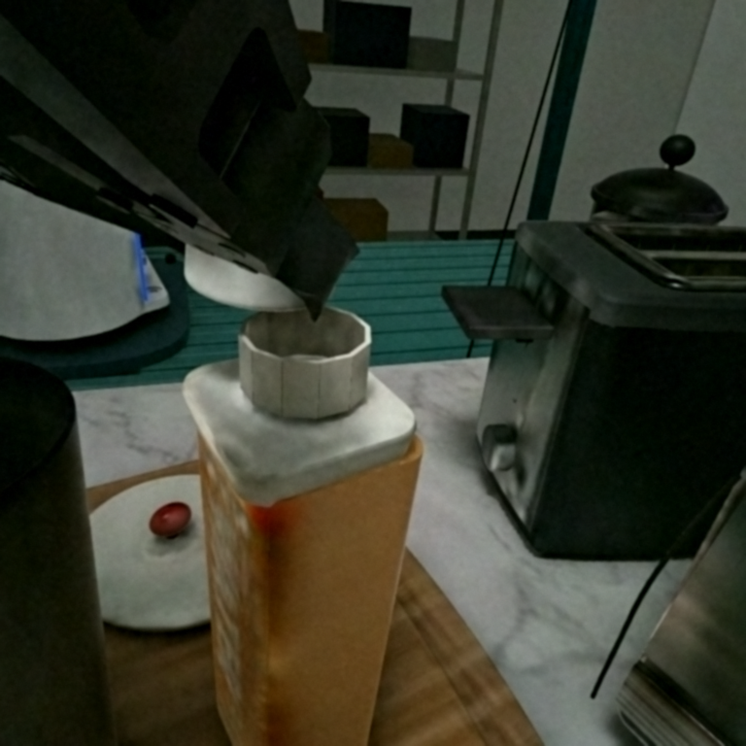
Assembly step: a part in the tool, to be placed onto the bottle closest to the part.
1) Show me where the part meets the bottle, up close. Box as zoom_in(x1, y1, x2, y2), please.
zoom_in(60, 150, 420, 510)
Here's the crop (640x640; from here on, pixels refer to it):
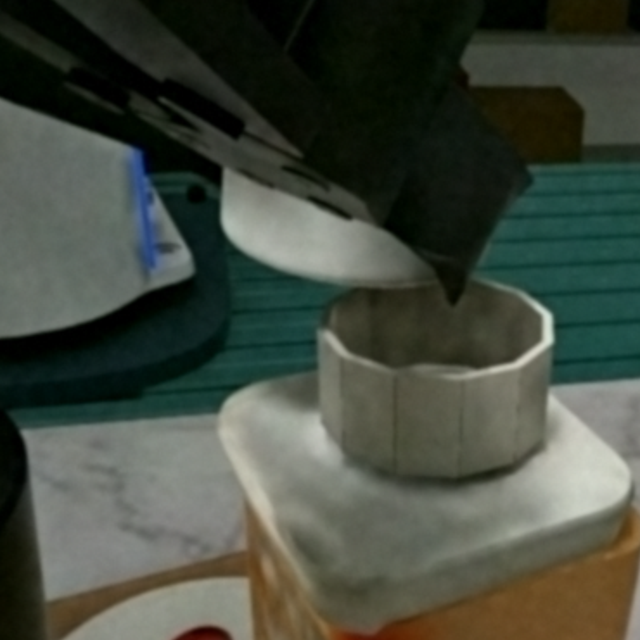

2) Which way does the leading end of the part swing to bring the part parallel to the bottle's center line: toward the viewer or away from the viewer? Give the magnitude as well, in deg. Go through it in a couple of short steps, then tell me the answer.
Leading end at [358, 236]
10 mm back along its center line: [363, 177]
If it were straight, that would be at [357, 177]
The difference has a component of 0.4 px away from the viewer
At about 2.15 px/mm, that's 0.4 / 2.15 = 0.2 mm
Its upper end leans asin(0.2 / 10) = 1° that way, so its leading end points toward the viewer
Answer: Away, 1°

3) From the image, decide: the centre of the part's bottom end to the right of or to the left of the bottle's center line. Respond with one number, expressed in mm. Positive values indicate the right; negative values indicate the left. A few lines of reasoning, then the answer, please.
Leading end at [358, 236], bottle at [437, 321]
Gap along the axis ≈ 8.2 mm
Pushed straight on, it lands at [358, 282]
Its miss has a component of 79.1 px to the left
Scale that way ≈ 6.27 px/mm
Offset = 79.1 / 6.27 = 12.6 mm
Answer: -12.6

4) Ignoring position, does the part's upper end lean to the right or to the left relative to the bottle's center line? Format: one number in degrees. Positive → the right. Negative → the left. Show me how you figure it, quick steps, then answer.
Leading end at [358, 236]
10 mm back along its center line: [363, 177]
If it were straight, that would be at [357, 177]
The difference has a component of 5.8 px to the right
At about 6.45 px/mm, that's 5.8 / 6.45 = 0.9 mm
Its upper end leans asin(0.9 / 10) = 5° that way, so its leading end points to the left
Answer: 5

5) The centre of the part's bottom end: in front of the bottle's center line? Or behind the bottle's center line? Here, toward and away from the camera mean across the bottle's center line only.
Behind

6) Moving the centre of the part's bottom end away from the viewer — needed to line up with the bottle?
No

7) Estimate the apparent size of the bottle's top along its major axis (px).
234 px

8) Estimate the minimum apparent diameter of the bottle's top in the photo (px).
105 px

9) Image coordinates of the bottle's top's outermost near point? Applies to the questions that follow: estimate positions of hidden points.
[441, 379]

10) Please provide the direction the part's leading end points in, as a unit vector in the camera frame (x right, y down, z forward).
[-0.16, 0.87, 0.47]

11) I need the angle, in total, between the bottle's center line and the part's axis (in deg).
5°
